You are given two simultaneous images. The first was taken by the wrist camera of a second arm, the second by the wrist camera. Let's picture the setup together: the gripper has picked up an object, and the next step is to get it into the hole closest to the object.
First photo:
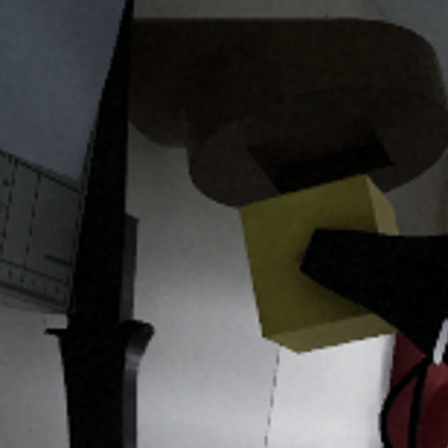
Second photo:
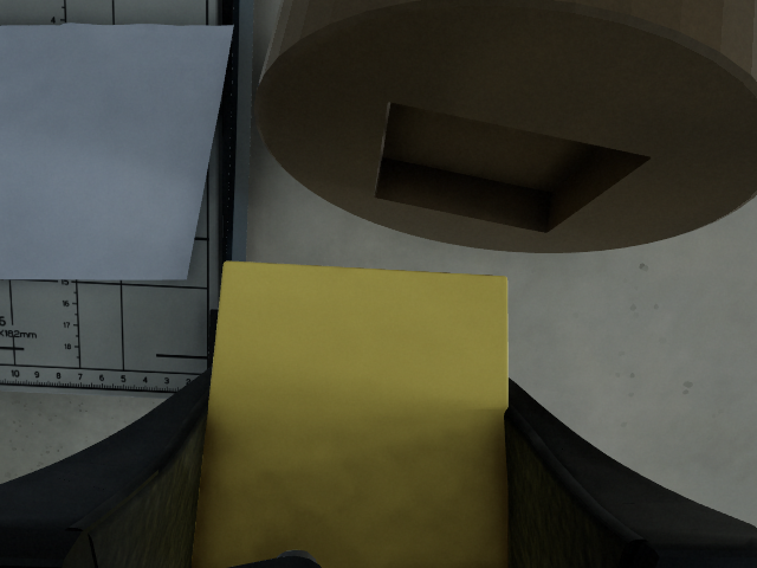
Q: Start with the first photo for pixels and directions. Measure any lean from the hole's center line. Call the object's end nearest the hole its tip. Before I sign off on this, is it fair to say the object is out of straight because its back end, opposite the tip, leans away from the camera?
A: Yes
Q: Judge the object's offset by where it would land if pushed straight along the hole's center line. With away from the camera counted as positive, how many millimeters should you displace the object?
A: 26.8 mm
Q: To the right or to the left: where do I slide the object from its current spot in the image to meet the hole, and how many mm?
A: To the right, 6.1 mm
